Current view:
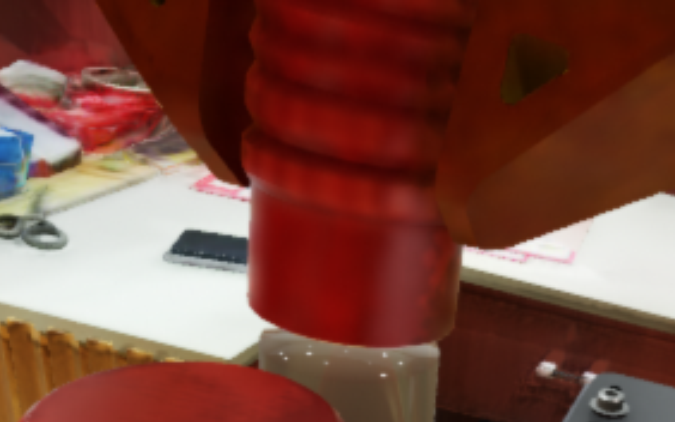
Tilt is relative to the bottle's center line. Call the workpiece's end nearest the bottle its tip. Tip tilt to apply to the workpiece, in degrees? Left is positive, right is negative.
-2°
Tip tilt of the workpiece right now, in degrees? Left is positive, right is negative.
+2°
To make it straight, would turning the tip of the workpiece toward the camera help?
No
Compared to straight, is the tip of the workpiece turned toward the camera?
Yes
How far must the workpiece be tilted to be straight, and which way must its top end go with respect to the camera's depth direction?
4 degrees, top end toward the camera
